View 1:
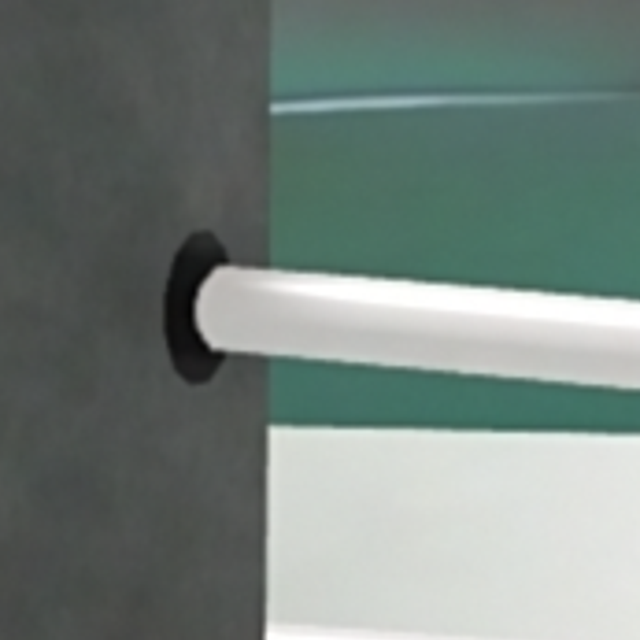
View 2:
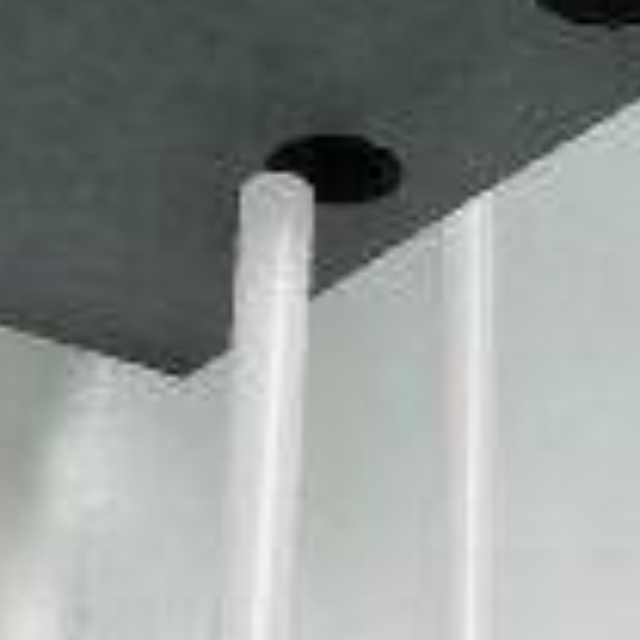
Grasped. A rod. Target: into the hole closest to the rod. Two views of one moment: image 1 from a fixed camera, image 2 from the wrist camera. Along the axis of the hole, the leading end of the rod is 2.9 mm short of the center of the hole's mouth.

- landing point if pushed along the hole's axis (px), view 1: (163, 304)
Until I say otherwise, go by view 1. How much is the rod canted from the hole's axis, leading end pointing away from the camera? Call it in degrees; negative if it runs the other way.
-2
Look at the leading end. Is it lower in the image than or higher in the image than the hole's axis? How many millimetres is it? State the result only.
0 mm
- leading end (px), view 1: (209, 306)
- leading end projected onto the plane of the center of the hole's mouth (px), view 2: (280, 145)
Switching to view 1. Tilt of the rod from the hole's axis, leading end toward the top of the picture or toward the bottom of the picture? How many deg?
up, 3°
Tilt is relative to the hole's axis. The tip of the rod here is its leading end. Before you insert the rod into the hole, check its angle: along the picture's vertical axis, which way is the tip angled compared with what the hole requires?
Up
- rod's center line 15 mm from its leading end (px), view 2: (265, 401)
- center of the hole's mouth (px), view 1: (200, 307)
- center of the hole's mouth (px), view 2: (334, 170)
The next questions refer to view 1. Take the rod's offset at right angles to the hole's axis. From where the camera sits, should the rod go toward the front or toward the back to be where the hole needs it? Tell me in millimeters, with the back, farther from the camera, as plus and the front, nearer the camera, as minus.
+5 mm
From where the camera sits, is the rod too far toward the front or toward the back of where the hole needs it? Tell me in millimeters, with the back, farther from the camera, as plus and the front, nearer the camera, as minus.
-5 mm
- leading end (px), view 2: (277, 183)
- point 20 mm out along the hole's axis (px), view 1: (521, 320)
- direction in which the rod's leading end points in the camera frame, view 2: [0.07, -0.98, 0.20]
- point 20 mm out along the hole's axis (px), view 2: (321, 449)
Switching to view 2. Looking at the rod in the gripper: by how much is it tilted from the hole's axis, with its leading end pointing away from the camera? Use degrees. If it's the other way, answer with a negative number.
-3
